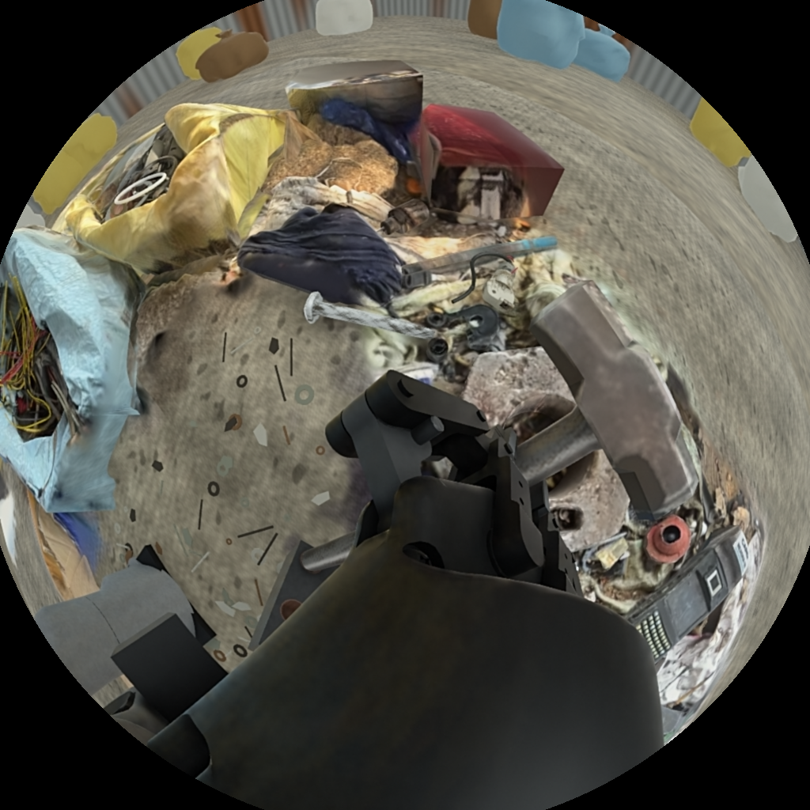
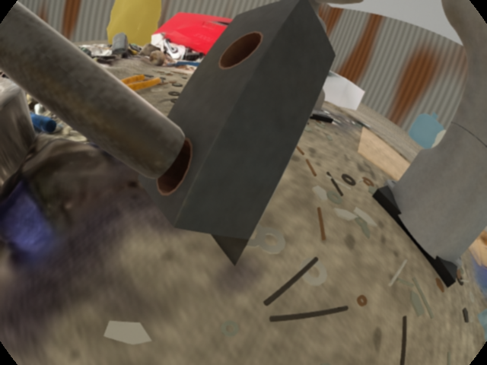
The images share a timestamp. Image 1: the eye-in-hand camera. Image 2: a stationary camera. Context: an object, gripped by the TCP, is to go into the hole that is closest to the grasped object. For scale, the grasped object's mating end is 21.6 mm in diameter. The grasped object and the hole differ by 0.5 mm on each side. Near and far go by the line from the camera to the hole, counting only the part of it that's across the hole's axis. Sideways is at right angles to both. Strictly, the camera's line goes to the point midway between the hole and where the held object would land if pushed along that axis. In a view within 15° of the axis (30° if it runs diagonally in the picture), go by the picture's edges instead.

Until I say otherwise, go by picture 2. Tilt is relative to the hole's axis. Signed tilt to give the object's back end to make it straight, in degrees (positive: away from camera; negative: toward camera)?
-8°

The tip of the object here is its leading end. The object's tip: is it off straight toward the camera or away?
Toward, by 8°.

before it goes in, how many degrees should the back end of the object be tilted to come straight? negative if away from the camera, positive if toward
+8°

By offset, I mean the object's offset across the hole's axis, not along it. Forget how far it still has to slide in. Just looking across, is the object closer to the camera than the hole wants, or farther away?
closer

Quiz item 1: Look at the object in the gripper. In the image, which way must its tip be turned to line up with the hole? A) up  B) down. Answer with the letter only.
A

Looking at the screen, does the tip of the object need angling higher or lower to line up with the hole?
Higher

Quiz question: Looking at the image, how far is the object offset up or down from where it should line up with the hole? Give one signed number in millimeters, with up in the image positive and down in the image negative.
+3 mm

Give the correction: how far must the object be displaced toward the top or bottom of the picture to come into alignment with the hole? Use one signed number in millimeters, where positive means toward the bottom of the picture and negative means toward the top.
+3 mm
